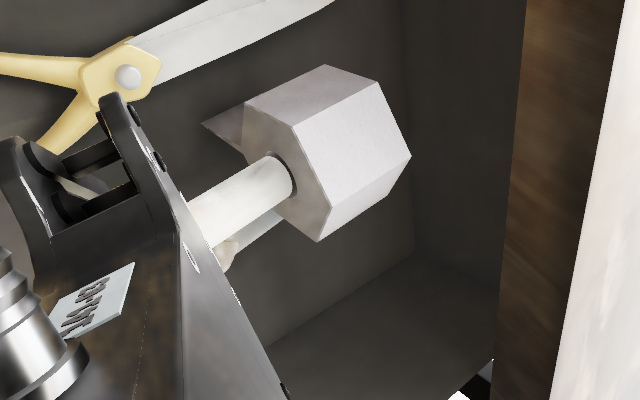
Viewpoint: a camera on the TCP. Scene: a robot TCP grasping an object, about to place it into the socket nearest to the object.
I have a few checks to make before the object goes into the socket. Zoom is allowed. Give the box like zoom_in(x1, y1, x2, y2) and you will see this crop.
zoom_in(160, 110, 300, 250)
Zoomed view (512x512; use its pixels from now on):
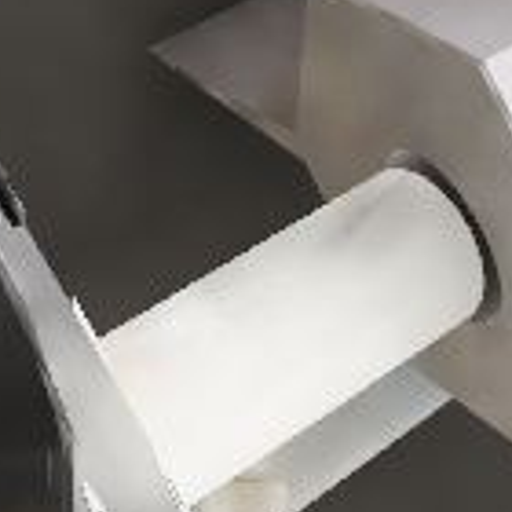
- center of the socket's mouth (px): (442, 238)
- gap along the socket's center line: 2 mm
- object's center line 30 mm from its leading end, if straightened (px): (188, 380)
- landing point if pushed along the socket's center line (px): (438, 237)
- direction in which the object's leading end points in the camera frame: [0.67, -0.48, 0.57]
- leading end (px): (426, 244)
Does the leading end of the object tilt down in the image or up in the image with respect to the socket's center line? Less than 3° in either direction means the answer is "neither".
neither
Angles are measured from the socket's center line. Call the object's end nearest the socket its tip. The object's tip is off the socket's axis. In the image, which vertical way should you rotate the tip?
Down
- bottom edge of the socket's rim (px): (491, 323)
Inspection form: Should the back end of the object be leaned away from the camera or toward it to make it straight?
The back end should be leaned 10° away from the camera.
